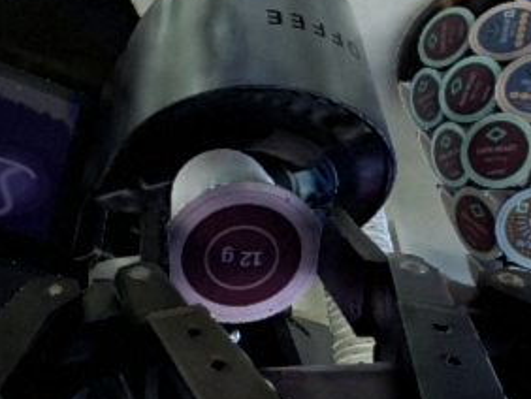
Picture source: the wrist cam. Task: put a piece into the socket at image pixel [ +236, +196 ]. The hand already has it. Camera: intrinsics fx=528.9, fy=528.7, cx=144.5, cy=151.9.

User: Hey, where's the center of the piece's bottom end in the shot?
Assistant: (219, 192)
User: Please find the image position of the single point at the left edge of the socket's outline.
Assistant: (175, 196)
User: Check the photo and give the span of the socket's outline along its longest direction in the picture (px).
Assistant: 125
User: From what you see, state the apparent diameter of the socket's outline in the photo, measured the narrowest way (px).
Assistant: 74
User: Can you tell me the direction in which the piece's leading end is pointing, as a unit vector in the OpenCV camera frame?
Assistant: [-0.02, -0.38, 0.93]
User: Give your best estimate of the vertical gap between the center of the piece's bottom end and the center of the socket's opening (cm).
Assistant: 1.8
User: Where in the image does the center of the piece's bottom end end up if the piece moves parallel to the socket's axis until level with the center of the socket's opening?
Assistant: (219, 156)
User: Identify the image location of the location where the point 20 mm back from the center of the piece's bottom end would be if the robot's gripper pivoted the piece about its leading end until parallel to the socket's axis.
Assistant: (219, 237)
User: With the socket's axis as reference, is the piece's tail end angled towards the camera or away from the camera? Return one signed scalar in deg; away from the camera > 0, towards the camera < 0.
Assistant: -26
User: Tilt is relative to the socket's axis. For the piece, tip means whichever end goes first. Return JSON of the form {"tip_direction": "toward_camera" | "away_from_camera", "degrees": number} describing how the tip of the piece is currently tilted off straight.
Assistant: {"tip_direction": "away_from_camera", "degrees": 26}
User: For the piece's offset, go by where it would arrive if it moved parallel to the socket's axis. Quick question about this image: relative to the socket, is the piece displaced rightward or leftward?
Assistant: It's displaced leftward.
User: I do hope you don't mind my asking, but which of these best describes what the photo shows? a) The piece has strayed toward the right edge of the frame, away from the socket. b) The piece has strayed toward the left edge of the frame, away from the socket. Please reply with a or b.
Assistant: b
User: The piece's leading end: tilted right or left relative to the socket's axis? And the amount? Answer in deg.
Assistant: 9° left
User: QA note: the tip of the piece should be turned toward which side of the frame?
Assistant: Right
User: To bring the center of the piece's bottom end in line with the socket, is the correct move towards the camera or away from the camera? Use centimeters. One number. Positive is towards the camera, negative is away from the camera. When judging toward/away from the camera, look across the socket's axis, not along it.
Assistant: -2.7
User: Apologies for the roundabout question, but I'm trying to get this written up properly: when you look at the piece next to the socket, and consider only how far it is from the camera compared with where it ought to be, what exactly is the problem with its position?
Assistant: It's too close to the camera
